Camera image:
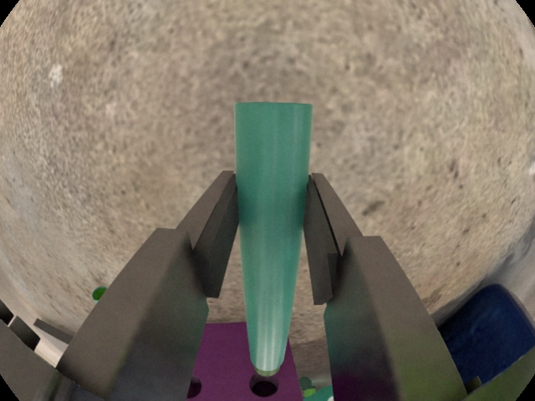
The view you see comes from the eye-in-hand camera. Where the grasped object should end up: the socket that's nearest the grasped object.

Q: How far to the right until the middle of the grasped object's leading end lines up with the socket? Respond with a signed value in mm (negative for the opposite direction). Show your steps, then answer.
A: Leading end at (266, 365), socket at (264, 384)
Gap along the axis ≈ 31.2 mm
Pushed straight in, it lands at (266, 376)
Its miss has a component of 3.1 px to the right
Scale that way ≈ 1.17 px/mm
Offset = 3.1 / 1.17 = 2.6 mm
So: -2.6
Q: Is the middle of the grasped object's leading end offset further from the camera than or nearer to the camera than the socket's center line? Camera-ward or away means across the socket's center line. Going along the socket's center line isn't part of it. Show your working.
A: Leading end at (266, 365), socket at (264, 384)
Gap along the axis ≈ 31.2 mm
Pushed straight in, it lands at (266, 376)
Its miss has a component of 7.9 px further from the camera
Scale that way ≈ 1.0 px/mm
Offset = 7.9 / 1.0 = 7.9 mm
So: further
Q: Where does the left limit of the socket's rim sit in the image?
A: (249, 384)
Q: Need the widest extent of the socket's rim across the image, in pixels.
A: 30 px
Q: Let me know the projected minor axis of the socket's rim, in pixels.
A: 26 px
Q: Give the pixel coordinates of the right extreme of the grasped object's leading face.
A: (280, 365)
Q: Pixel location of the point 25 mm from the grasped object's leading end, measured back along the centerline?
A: (267, 352)
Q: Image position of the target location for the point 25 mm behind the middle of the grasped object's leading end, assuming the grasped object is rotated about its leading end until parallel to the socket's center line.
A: (266, 354)
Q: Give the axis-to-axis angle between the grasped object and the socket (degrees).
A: 2°
